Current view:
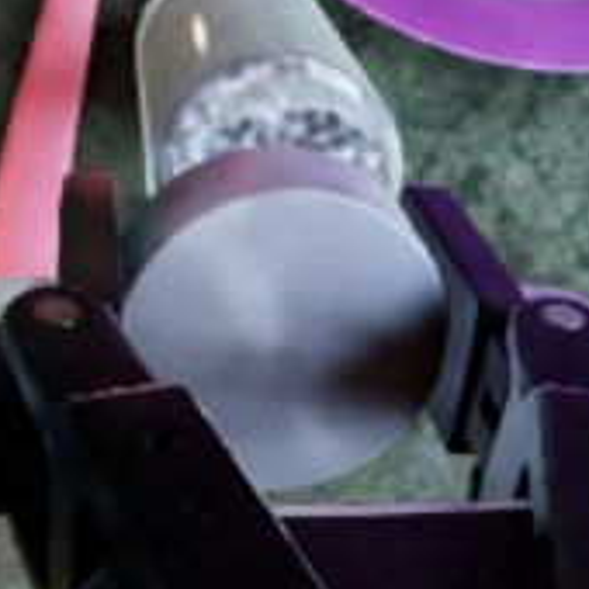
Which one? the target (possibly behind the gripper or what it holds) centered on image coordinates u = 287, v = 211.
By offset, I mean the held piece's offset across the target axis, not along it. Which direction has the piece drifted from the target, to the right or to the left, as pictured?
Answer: It has drifted to the left.

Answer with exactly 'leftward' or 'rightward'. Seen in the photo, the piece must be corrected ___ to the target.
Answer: rightward

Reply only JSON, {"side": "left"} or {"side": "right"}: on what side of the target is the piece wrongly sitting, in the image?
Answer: {"side": "left"}
